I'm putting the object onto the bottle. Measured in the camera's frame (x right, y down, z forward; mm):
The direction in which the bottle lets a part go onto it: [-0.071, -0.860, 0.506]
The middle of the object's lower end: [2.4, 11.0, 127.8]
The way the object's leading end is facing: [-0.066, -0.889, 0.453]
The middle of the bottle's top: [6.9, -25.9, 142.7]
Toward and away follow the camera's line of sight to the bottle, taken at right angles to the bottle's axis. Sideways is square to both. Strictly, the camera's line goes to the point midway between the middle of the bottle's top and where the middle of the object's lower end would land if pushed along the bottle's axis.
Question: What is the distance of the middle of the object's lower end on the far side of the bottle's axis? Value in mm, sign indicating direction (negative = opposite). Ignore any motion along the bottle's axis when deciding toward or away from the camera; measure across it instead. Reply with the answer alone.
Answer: 5.2
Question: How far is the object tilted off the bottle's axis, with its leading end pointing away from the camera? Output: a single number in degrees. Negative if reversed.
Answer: -3
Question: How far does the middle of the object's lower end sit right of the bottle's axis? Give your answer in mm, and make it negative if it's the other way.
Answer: -7.8
